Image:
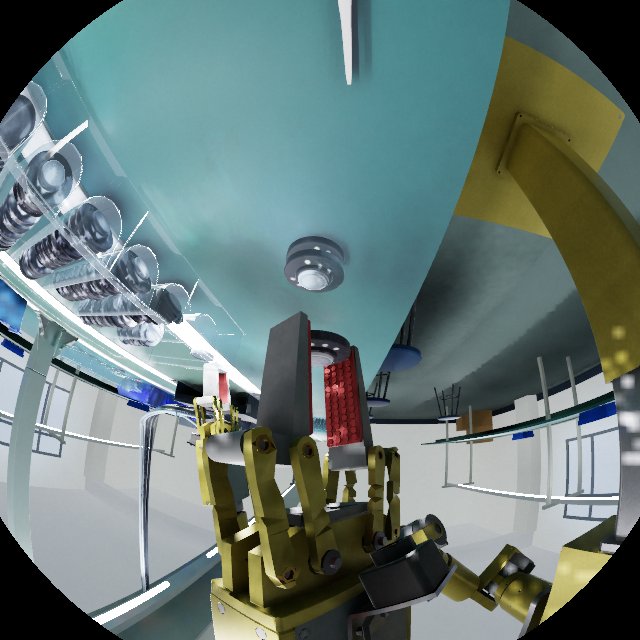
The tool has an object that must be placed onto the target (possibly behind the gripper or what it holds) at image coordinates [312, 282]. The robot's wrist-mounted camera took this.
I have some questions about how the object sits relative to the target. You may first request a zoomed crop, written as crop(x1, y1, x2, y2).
crop(240, 240, 370, 370)
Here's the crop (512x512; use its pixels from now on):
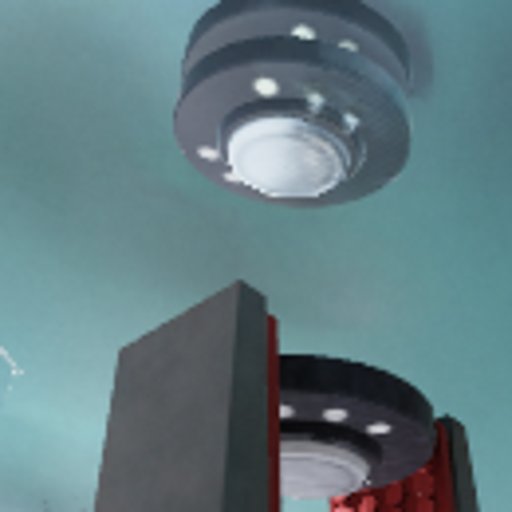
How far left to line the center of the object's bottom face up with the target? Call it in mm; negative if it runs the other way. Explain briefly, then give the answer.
Leading end at x=305, y=414, target at x=287, y=165
Gap along the axis ≈ 34.6 mm
Pushed straight on, it lands at x=326, y=209
Its miss has a component of 44.2 px right
Scale that way ≈ 6.57 px/mm
Offset = 44.2 / 6.57 = 6.7 mm
Answer: 6.7
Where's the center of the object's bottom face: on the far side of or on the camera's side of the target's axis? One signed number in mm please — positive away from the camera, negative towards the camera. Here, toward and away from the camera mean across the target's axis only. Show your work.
Leading end at x=305, y=414, target at x=287, y=165
Gap along the axis ≈ 34.6 mm
Pushed straight on, it lands at x=326, y=209
Its miss has a component of 38.5 px away from the camera
Scale that way ≈ 3.76 px/mm
Offset = 38.5 / 3.76 = 10.2 mm
Answer: 10.2
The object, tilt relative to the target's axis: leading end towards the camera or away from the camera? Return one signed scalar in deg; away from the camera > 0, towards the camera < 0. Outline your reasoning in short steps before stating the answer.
Leading end at x=305, y=414
10 mm back along its center line: x=301, y=480
If it were straight, that would be at x=298, y=481
The difference has a component of 1.1 px towards the camera
At about 2.34 px/mm, that's 1.1 / 2.34 = 0.5 mm
Its tail end leans asin(0.5 / 10) = 3° that way, so its leading end points away from the camera
Answer: 3
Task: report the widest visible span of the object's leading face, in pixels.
257 px
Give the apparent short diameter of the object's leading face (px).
109 px
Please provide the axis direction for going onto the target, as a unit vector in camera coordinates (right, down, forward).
[0.09, -0.88, 0.47]
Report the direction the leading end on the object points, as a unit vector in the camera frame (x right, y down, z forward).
[0.05, -0.86, 0.51]
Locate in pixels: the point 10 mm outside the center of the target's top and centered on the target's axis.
x=279, y=222
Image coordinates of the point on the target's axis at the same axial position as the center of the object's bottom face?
x=259, y=378
